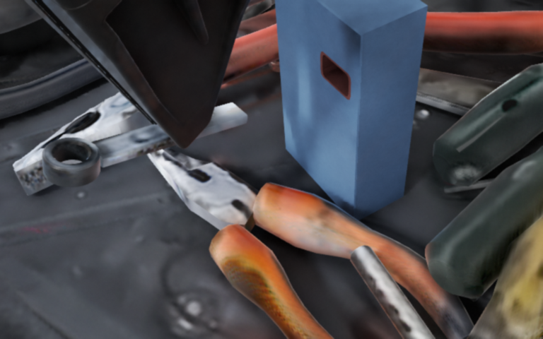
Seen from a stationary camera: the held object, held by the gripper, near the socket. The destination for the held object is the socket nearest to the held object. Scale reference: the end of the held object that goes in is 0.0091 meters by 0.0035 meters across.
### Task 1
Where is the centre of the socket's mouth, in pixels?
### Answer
[335, 75]
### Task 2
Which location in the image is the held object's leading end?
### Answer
[238, 112]
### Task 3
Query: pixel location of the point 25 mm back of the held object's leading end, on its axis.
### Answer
[173, 132]
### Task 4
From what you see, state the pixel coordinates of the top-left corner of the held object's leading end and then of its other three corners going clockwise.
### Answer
[231, 101], [248, 115], [246, 124], [230, 110]
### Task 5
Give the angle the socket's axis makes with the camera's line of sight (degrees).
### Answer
63°
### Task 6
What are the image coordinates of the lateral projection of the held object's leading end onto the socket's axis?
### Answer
[248, 115]
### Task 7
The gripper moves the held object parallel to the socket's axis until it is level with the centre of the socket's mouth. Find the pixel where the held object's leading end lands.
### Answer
[323, 74]
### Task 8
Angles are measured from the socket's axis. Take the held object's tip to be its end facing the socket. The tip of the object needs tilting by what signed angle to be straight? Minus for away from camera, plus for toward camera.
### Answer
+17°
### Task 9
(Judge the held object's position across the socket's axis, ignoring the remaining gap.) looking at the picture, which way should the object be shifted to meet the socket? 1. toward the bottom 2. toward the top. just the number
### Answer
1
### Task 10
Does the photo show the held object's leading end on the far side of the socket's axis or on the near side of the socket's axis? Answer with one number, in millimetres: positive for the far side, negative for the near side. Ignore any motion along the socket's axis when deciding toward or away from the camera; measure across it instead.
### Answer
8.1
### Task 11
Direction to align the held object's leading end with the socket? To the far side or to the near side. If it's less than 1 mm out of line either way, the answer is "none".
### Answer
near side
